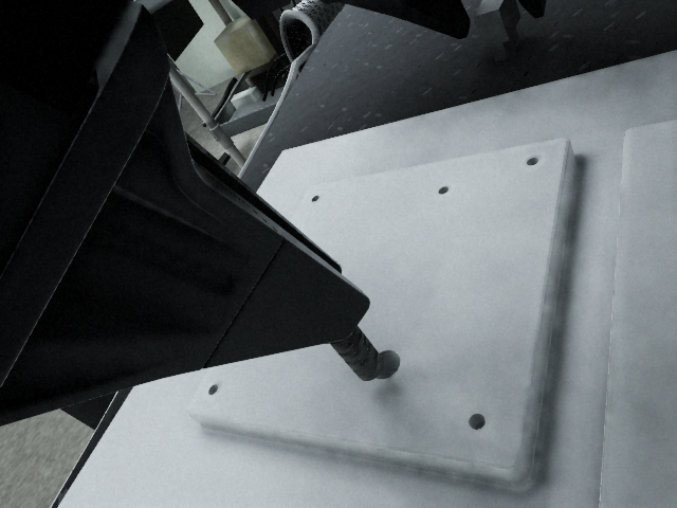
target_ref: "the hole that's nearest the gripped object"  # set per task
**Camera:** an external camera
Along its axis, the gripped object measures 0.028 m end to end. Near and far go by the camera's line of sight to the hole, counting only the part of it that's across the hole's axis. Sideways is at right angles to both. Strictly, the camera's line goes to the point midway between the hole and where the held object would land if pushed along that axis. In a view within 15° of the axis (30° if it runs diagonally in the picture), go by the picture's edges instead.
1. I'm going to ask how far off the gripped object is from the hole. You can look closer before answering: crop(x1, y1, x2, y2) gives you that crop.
crop(330, 340, 440, 450)
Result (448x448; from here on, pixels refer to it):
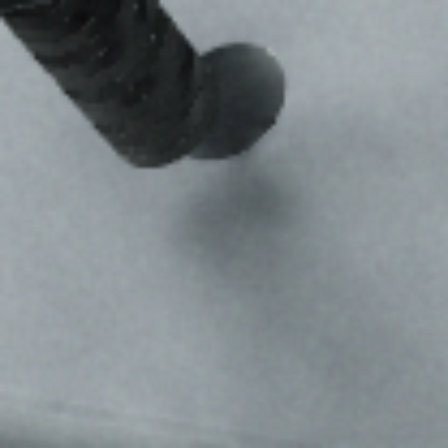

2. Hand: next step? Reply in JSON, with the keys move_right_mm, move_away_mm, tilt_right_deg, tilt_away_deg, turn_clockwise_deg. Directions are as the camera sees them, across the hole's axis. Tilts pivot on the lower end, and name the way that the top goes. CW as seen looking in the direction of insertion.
{"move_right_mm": 3.5, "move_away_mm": 2.8, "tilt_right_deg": -1, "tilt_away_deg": 0, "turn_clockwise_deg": 0}

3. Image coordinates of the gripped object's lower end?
[166, 114]

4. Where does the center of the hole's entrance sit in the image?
[223, 99]

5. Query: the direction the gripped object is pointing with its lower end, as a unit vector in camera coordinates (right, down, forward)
[0.48, 0.66, 0.58]

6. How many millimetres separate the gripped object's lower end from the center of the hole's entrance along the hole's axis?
5.5 mm

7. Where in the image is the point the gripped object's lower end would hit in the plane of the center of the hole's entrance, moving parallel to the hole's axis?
[204, 158]
